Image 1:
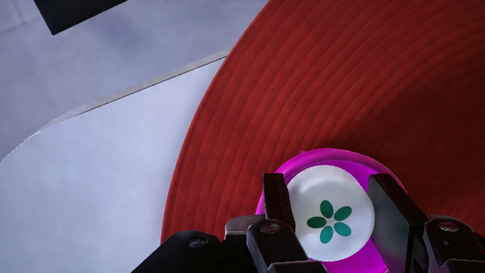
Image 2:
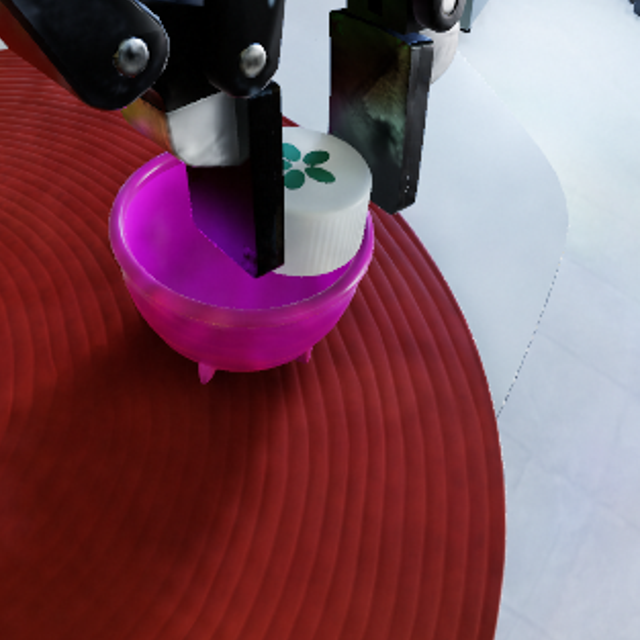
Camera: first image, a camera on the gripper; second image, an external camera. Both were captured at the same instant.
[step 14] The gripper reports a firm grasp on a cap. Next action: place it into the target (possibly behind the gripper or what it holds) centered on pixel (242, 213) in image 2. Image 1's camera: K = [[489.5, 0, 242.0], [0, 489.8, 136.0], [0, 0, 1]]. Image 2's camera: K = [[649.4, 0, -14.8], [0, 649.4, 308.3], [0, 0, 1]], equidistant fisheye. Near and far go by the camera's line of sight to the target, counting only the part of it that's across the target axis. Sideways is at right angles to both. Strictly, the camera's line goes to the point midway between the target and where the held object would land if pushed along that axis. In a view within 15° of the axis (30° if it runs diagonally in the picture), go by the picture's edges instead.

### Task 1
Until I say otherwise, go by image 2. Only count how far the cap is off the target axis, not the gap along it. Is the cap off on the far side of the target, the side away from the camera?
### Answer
No

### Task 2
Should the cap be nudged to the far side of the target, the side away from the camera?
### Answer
Yes

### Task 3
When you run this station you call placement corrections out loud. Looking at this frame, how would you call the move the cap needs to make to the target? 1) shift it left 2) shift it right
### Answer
1

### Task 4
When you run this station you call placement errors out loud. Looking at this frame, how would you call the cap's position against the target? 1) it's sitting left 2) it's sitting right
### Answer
2
